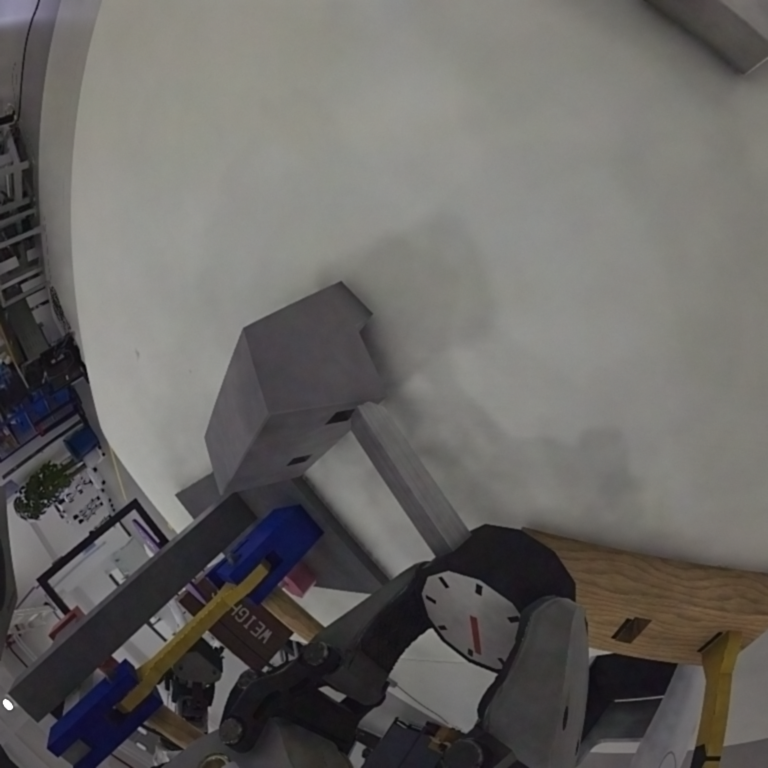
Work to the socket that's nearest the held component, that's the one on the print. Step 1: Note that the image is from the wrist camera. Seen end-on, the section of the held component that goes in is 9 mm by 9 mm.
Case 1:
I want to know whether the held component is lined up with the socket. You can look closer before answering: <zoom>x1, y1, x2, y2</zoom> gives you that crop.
<zoom>240, 340, 430, 530</zoom>
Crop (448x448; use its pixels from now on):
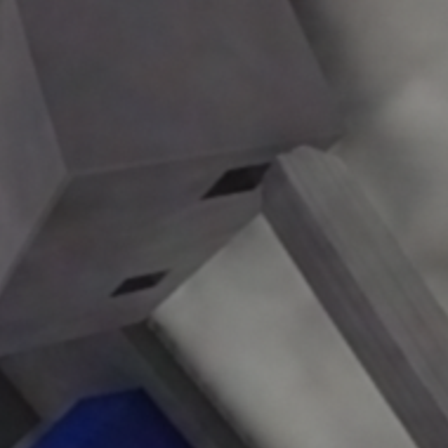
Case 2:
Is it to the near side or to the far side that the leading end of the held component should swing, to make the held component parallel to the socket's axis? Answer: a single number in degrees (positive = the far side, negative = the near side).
2
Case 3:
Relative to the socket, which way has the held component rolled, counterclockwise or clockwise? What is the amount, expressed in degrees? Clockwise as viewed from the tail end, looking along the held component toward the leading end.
counterclockwise, 4 degrees
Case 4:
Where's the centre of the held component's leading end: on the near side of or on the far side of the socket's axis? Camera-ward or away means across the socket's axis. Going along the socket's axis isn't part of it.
near side
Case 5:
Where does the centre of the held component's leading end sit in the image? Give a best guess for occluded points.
[283, 160]
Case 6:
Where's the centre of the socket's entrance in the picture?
[241, 180]
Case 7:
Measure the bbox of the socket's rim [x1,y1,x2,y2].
[199, 159, 285, 200]
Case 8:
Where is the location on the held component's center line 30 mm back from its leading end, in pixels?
[414, 355]
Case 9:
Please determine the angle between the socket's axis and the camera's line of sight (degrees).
73 degrees
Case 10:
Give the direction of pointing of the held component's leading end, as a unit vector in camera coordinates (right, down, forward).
[-0.55, -0.79, 0.28]
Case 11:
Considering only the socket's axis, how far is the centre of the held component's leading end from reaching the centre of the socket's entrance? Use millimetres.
3 mm
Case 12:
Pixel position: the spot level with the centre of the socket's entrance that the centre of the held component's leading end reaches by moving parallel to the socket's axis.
[275, 140]
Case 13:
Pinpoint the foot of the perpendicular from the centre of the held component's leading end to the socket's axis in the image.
[249, 198]
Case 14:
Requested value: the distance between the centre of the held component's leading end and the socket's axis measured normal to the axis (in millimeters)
12 mm
